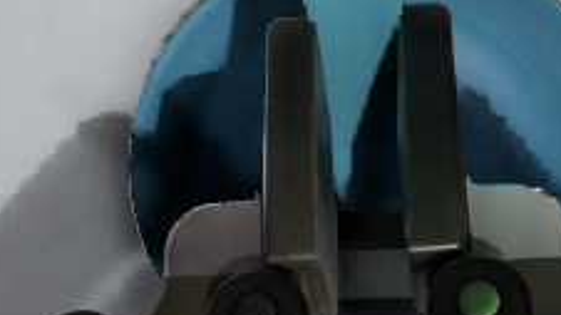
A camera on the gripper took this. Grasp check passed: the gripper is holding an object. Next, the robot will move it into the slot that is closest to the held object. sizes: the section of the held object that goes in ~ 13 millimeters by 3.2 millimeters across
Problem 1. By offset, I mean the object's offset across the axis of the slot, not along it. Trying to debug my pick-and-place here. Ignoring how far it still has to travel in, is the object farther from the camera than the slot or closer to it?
Closer
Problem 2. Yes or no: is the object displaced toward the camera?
Yes
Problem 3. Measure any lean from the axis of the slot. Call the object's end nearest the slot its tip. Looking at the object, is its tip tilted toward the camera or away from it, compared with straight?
away
